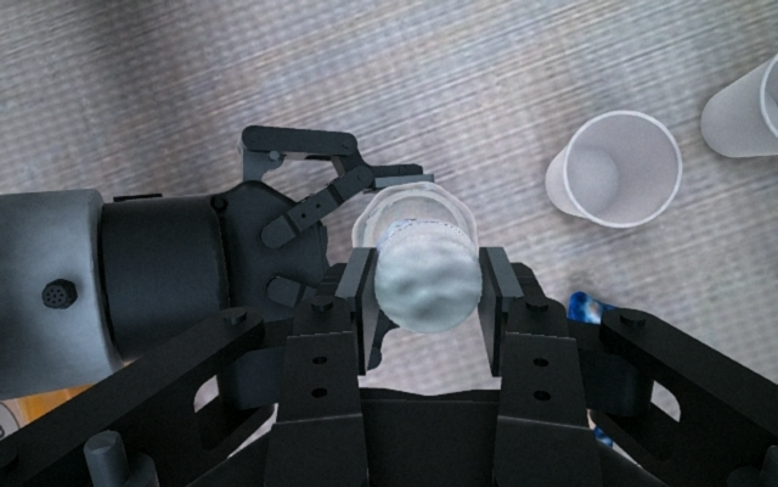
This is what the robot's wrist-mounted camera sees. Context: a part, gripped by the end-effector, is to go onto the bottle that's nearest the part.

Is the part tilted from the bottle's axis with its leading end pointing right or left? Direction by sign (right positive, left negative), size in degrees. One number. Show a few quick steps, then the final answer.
Leading end at (427, 265)
10 mm back along its center line: (427, 278)
If it were straight, that would be at (428, 267)
The difference has a component of 0.3 px left
At about 3.36 px/mm, that's 0.3 / 3.36 = 0.1 mm
Its tail end leans asin(0.1 / 10) = 1° that way, so its leading end points right
=> 1
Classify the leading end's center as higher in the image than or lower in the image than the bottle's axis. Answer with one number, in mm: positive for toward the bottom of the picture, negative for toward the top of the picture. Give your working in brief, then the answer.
Leading end at (427, 265), bottle at (412, 256)
Gap along the axis ≈ 8.2 mm
Pushed straight on, it lands at (427, 263)
Its miss has a component of 7.1 px toward the bottom of the picture
Scale that way ≈ 3.01 px/mm
Offset = 7.1 / 3.01 = 2.4 mm
=> 2.4
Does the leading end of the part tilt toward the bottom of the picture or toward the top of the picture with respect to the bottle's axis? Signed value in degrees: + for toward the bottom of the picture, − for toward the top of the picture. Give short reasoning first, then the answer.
Leading end at (427, 265)
10 mm back along its center line: (427, 278)
If it were straight, that would be at (428, 267)
The difference has a component of 10.9 px toward the bottom of the picture
At about 3.35 px/mm, that's 10.9 / 3.35 = 3.3 mm
Its tail end leans asin(3.3 / 10) = 19° that way, so its leading end points toward the top of the picture
=> -19
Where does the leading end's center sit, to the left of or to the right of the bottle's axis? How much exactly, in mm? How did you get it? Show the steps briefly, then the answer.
Leading end at (427, 265), bottle at (412, 256)
Gap along the axis ≈ 8.2 mm
Pushed straight on, it lands at (427, 263)
Its miss has a component of 14.7 px right
Scale that way ≈ 3.01 px/mm
Offset = 14.7 / 3.01 = 4.9 mm
=> Right, 4.9 mm
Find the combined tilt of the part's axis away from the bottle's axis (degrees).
19°
